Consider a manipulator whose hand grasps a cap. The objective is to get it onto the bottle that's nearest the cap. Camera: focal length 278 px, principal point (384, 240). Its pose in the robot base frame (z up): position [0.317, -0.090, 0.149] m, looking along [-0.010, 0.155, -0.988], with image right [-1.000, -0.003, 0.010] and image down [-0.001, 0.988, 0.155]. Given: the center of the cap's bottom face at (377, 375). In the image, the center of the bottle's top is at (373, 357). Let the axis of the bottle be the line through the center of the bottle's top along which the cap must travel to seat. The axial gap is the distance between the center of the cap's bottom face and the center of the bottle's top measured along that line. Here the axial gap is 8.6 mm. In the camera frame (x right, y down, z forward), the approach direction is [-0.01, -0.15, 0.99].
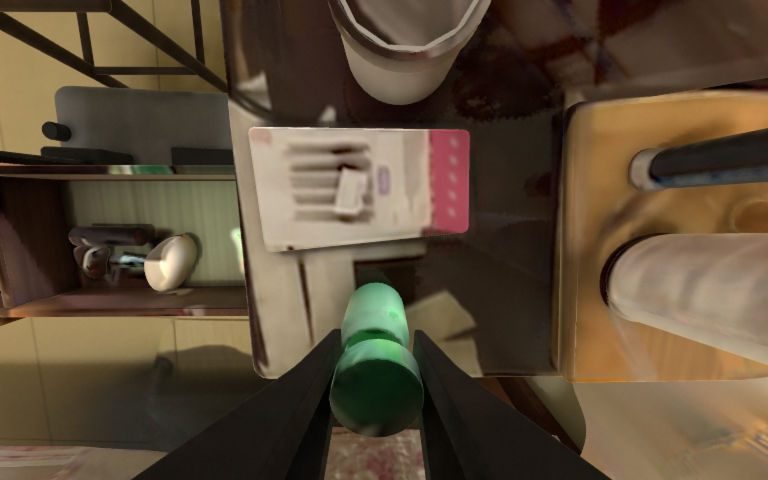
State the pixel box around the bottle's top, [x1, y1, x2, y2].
[340, 326, 406, 387]
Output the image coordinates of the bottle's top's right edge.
(406, 358)
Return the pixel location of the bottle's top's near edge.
(374, 326)
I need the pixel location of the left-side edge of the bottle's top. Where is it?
(339, 356)
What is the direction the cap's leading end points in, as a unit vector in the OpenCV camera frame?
[-0.02, -0.23, 0.97]
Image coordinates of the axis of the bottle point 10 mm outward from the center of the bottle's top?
(372, 374)
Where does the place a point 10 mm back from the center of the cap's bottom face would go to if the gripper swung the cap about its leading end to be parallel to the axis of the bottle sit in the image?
(376, 396)
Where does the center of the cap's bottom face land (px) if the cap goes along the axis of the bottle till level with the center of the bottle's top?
(377, 361)
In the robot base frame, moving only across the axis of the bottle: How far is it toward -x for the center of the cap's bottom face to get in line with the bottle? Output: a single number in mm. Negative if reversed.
-1.6
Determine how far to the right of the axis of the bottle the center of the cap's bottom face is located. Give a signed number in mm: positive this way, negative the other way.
1.6
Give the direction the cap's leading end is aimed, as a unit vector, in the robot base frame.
[0.01, -0.08, -1.00]
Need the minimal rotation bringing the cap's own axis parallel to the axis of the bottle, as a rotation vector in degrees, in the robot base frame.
[5, 1, 0]
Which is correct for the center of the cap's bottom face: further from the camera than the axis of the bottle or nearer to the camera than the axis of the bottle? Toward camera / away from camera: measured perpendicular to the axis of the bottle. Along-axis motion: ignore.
Further
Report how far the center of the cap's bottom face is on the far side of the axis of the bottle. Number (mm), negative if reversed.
1.5
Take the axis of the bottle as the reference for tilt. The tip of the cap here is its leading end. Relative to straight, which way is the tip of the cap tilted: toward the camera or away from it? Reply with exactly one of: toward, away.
toward
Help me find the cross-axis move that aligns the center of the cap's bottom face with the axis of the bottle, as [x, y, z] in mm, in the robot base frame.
[1.6, -1.5, 0.0]
